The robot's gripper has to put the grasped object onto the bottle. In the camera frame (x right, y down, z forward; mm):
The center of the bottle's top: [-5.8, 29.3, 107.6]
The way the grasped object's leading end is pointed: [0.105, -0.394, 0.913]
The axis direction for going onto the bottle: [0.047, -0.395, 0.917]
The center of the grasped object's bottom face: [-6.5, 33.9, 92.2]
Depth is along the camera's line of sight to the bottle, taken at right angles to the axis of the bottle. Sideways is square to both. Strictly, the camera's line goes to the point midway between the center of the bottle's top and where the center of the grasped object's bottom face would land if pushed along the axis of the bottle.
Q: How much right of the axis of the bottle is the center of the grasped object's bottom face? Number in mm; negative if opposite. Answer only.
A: -0.3

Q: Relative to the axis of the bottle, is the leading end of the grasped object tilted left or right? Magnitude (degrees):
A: right, 3°

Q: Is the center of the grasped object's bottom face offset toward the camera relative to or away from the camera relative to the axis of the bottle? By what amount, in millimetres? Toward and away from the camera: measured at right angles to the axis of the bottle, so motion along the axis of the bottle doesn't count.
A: toward, 1.9 mm

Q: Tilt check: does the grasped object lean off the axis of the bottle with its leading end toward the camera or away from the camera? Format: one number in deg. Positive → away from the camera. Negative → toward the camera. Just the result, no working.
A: -1
